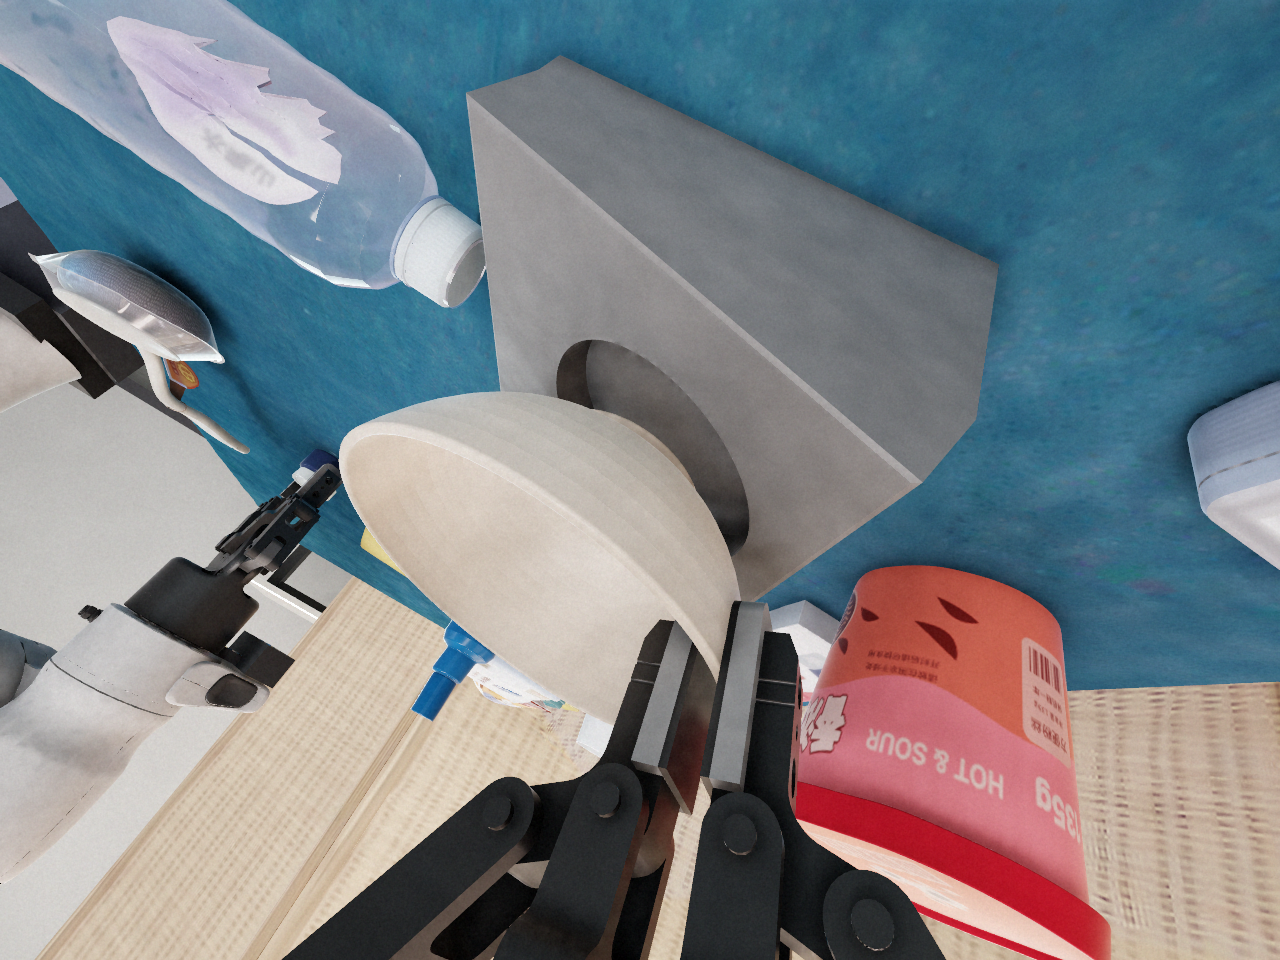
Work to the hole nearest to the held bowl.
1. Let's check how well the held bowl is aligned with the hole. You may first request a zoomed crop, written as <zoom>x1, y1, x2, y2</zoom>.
<zoom>430, 100, 970, 640</zoom>
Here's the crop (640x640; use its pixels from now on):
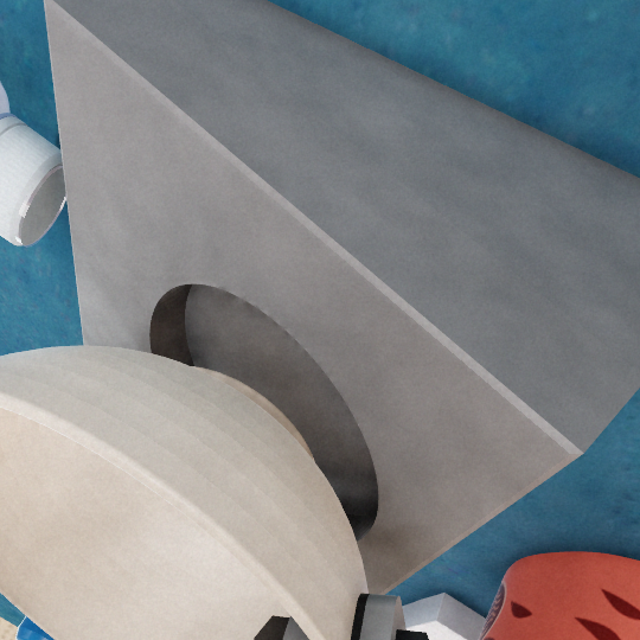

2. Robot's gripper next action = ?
Tilt the held bowl's back end 11 deg up in the image and 12 deg farther from the camera, pivoting on its leading end. Then slide it straight in.

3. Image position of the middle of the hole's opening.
(250, 423)

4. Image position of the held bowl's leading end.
(224, 449)

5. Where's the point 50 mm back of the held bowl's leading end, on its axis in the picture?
(108, 593)

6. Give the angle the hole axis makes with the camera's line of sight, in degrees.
64 deg

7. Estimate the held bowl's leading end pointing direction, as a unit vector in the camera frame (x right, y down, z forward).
[0.50, -0.65, 0.58]

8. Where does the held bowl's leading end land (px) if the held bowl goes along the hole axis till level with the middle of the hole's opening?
(251, 427)

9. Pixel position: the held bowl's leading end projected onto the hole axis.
(222, 445)
